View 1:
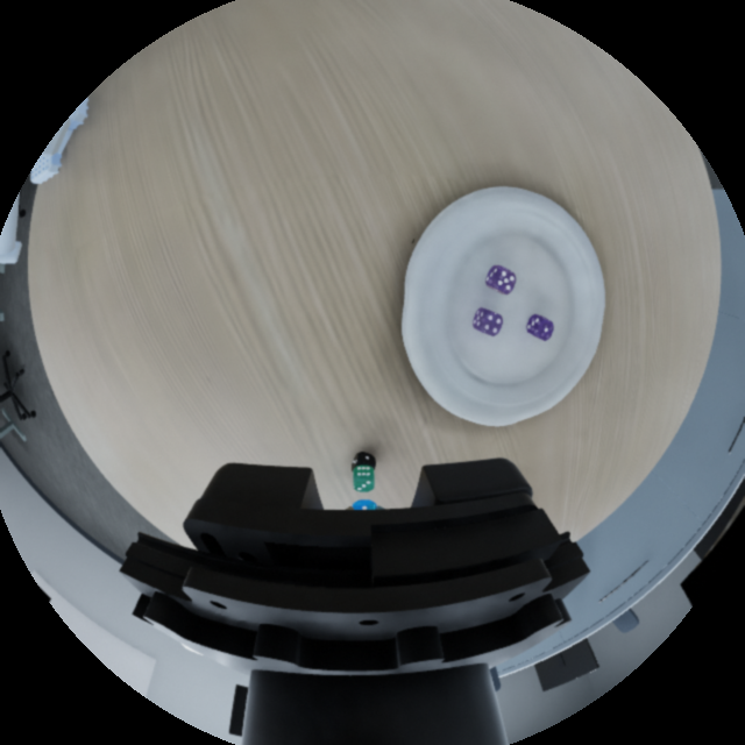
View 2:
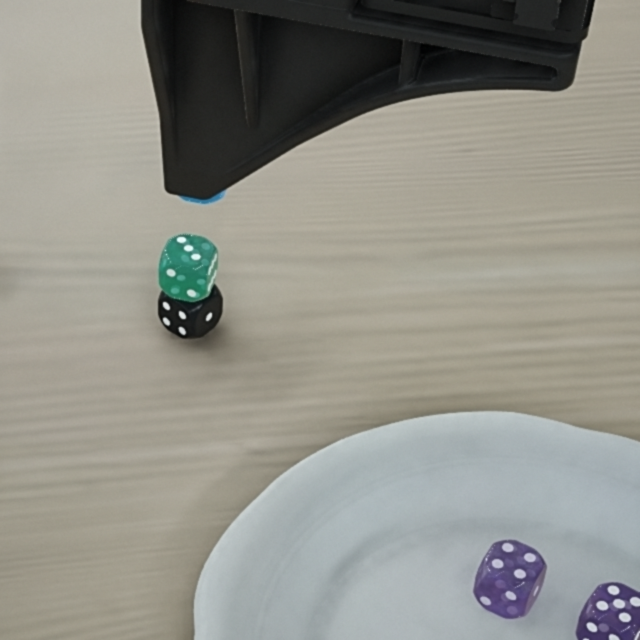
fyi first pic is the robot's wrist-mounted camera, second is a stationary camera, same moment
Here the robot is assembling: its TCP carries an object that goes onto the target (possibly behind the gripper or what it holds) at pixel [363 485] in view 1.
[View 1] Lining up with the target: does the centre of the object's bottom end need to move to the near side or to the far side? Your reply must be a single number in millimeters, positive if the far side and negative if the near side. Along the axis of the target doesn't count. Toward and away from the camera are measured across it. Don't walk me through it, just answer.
3.4

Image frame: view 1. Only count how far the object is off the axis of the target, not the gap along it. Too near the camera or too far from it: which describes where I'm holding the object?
Too near the camera.

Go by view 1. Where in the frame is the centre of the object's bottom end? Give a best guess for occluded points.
(364, 506)

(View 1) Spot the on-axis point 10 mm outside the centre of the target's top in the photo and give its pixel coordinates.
(364, 496)

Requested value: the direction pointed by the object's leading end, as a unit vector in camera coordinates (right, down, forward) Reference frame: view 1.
[-0.04, -0.37, 0.93]

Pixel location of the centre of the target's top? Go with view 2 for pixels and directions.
(188, 248)

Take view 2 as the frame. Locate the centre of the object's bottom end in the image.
(201, 189)

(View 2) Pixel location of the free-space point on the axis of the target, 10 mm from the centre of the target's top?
(188, 220)

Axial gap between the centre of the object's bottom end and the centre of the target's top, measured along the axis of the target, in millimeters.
21.3 mm

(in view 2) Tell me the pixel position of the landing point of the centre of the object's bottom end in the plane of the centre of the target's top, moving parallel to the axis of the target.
(200, 250)

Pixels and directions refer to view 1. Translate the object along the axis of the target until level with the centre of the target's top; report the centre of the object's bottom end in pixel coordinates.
(363, 482)

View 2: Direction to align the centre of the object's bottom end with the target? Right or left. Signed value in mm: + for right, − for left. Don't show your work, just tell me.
-3.3
